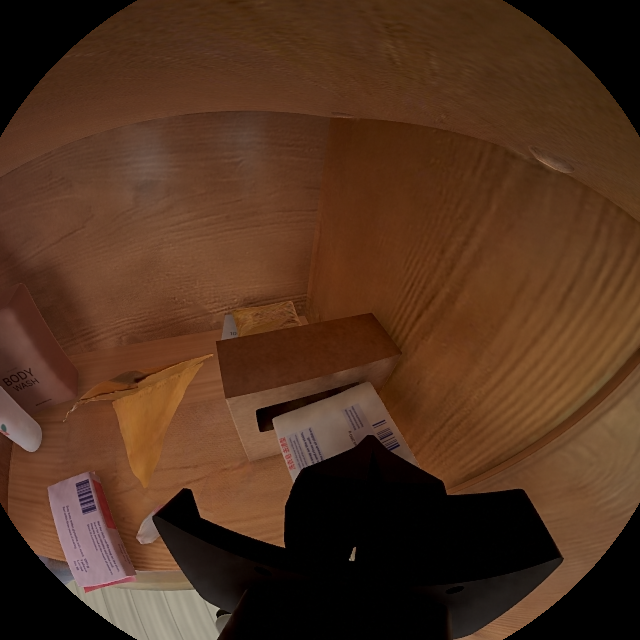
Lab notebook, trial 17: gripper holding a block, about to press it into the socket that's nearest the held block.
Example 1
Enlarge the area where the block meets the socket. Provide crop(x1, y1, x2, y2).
crop(190, 310, 410, 530)
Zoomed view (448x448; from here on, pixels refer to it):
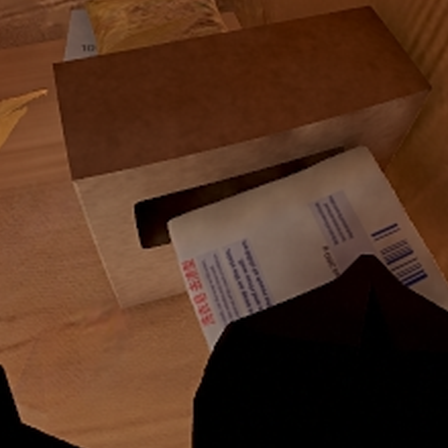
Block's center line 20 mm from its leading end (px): [293, 251]
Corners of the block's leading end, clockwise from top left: [164, 217], [361, 139], [356, 187], [189, 254]
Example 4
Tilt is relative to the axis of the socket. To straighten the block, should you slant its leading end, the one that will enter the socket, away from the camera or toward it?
toward
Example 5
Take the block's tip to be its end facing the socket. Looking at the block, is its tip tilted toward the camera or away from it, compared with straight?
away
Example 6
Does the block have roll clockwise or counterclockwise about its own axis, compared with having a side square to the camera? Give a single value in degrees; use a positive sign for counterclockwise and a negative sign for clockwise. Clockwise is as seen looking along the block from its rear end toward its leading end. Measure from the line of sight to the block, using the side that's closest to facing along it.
-5
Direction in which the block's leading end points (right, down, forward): [-0.37, -0.64, 0.68]
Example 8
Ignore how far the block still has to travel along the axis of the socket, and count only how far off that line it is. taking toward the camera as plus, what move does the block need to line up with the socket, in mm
+4.5 mm
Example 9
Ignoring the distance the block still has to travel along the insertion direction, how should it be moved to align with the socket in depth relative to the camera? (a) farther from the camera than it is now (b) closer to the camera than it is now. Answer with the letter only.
b
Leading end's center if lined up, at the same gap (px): [243, 209]
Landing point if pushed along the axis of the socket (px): [267, 196]
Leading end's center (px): [270, 202]
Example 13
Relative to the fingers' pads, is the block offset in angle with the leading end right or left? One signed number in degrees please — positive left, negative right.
33
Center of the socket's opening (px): [240, 202]
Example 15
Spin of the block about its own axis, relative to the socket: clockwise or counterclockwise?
Counterclockwise
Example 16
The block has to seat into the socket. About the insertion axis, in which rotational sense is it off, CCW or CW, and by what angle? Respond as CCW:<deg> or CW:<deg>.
CCW:13
